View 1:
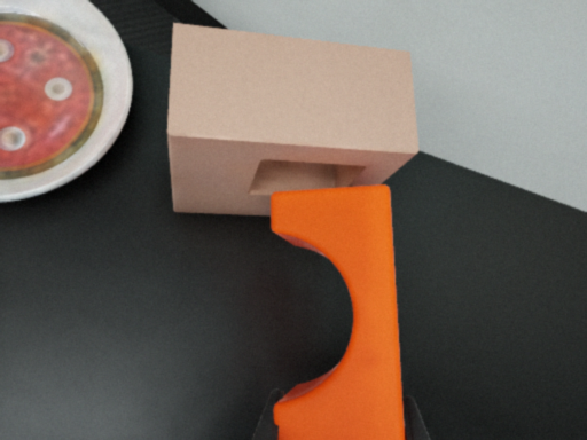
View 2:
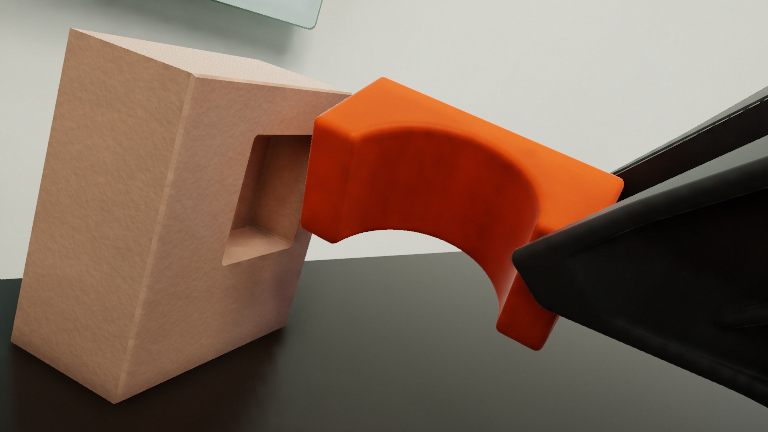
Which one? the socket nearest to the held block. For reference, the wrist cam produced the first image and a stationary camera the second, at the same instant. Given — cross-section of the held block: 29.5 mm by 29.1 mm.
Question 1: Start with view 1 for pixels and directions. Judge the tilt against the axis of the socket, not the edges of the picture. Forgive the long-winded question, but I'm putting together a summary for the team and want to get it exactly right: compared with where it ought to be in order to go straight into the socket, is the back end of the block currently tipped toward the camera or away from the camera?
Away

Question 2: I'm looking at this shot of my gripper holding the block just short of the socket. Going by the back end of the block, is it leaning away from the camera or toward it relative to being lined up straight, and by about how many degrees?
Away from the camera, 4.6°

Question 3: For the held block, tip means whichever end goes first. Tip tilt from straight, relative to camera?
4.6° toward the camera.

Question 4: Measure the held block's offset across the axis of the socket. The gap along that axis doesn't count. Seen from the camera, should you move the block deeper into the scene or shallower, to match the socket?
Deeper

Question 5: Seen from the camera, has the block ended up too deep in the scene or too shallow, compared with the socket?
Too shallow

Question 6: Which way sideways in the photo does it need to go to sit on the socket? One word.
left
